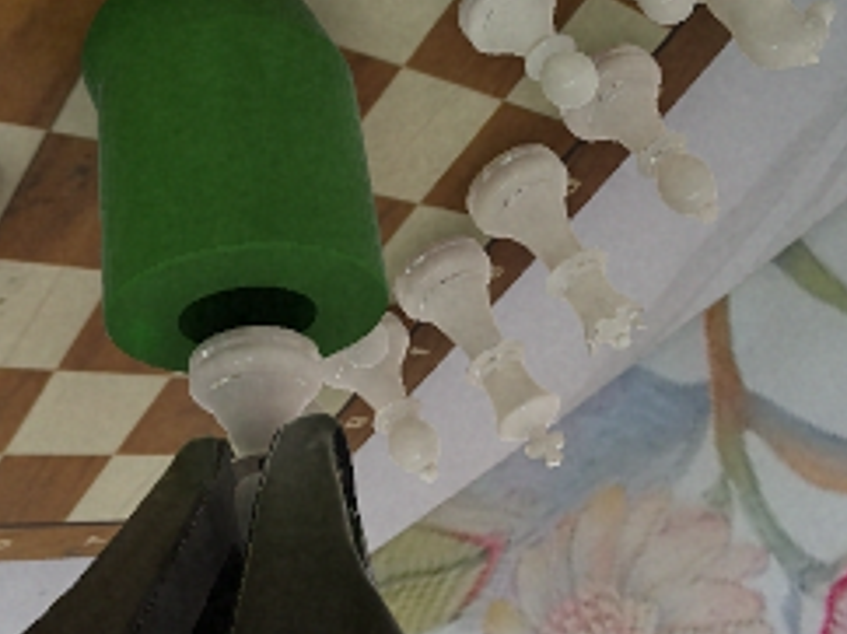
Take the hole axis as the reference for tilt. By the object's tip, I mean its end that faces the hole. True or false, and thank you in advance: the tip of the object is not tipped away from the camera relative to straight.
False

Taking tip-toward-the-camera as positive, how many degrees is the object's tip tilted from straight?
-6 degrees

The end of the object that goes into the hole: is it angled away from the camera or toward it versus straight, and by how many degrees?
Away from the camera, 6°

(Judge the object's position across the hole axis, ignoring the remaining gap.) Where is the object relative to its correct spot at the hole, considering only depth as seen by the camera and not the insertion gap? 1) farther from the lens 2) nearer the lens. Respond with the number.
1

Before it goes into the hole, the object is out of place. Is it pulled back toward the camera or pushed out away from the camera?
Pushed out
